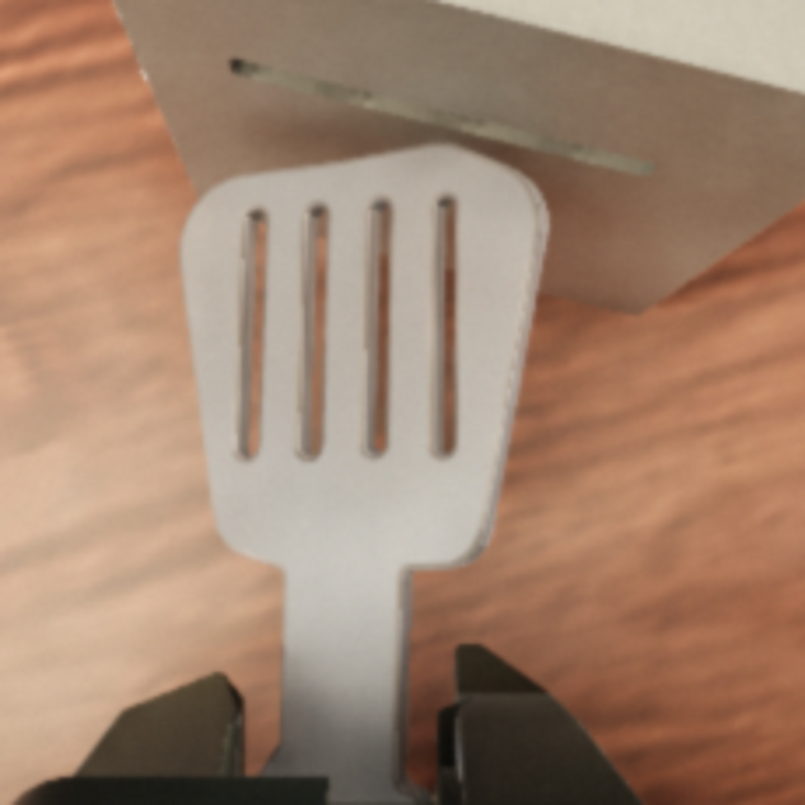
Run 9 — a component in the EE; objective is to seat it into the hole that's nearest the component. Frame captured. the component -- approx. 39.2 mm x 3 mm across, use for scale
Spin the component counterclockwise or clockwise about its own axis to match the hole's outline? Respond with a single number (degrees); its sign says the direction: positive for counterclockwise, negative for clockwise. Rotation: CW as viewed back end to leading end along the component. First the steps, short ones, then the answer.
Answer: Across its leading end, its midline runs from (238, 164) to (482, 140)
Matched to the hole, that would run from (219, 148) to (489, 157)
So it's rolled about 26° counterclockwise
Final answer: -26

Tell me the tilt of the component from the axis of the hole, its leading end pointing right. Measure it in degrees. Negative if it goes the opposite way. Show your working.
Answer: Leading end at (355, 152)
50 mm back along its center line: (342, 669)
If it were straight, that would be at (227, 656)
The difference has a component of 114.9 px right
At about 10.69 px/mm, that's 114.9 / 10.69 = 10.7 mm
Its back end leans asin(10.7 / 50) = 12° that way, so its leading end points left
Final answer: -12

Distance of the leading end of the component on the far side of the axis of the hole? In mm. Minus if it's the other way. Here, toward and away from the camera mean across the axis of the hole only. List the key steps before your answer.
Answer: Leading end at (355, 152), hole at (442, 118)
Gap along the axis ≈ 2.8 mm
Pushed straight in, it lands at (362, 126)
Its miss has a component of 27.8 px away from the camera
Scale that way ≈ 3.24 px/mm
Offset = 27.8 / 3.24 = 8.6 mm
Final answer: 8.6

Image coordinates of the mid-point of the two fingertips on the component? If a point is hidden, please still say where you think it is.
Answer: (344, 778)

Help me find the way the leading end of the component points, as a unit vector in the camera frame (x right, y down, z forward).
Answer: [0.02, -0.99, 0.13]

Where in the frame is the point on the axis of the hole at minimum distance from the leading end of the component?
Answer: (436, 146)
